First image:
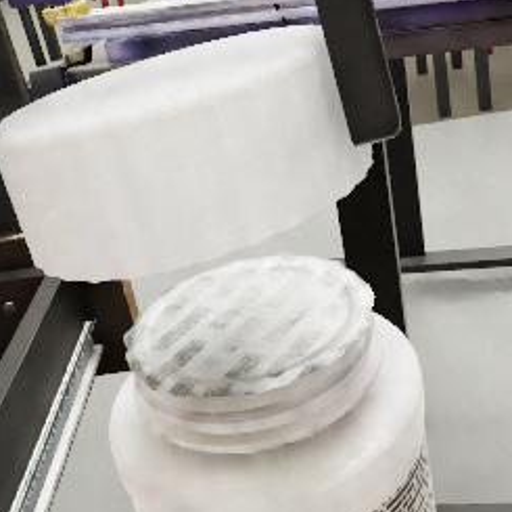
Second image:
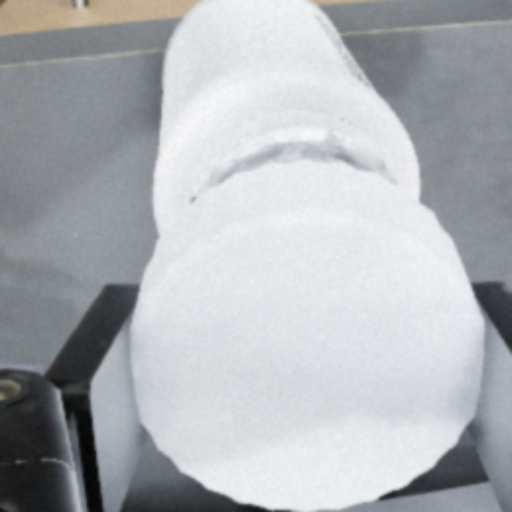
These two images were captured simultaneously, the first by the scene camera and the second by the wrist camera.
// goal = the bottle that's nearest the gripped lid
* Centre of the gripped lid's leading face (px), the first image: (206, 198)
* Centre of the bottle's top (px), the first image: (247, 313)
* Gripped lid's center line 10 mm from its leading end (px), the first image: (185, 135)
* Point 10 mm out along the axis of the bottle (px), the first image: (235, 259)
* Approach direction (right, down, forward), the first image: [0.15, 0.90, 0.42]
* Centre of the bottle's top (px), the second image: (298, 236)
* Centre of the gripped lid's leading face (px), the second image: (304, 314)
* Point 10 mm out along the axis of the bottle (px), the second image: (306, 265)
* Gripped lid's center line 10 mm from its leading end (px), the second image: (306, 347)
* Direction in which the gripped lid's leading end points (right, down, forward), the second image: [0.00, -0.25, 0.97]
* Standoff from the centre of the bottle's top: 21.9 mm
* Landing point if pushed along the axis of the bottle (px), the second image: (288, 245)
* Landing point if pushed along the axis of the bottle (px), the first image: (235, 321)
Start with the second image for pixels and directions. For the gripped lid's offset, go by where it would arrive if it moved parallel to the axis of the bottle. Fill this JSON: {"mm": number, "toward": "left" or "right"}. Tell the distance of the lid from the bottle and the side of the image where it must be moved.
{"mm": 2.2, "toward": "right"}
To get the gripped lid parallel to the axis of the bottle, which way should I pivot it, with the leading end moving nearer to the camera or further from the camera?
Nearer
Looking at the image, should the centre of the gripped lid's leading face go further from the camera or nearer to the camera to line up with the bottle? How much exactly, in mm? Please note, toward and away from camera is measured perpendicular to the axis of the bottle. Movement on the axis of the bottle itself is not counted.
1.4 mm nearer
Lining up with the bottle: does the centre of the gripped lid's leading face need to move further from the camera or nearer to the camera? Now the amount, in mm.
1.4 mm nearer
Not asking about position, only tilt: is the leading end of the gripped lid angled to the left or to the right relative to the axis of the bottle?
Right
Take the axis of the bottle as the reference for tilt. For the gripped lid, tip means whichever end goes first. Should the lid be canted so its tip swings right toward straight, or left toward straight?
Left
